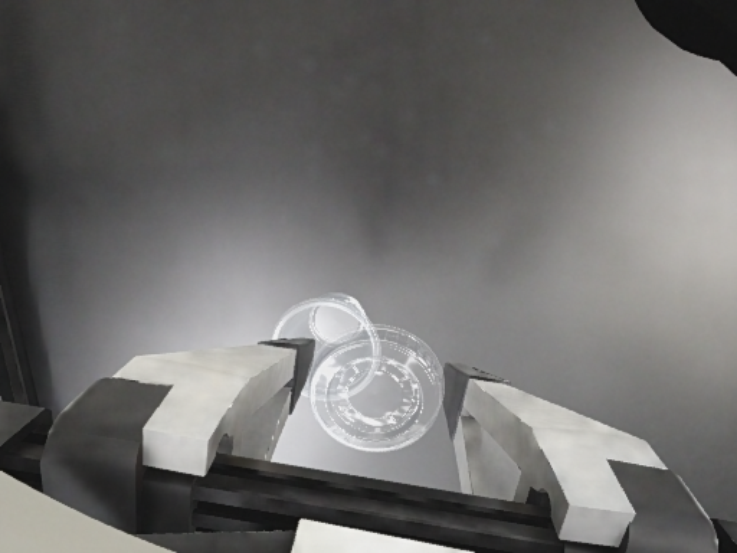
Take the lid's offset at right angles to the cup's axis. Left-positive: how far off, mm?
-20.8 mm
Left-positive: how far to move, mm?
20.8 mm
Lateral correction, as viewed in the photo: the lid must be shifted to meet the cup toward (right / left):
Left
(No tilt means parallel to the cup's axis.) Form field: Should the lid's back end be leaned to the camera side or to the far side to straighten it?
The back end should be leaned 4.2° to the camera side.
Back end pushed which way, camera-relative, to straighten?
Toward the camera.
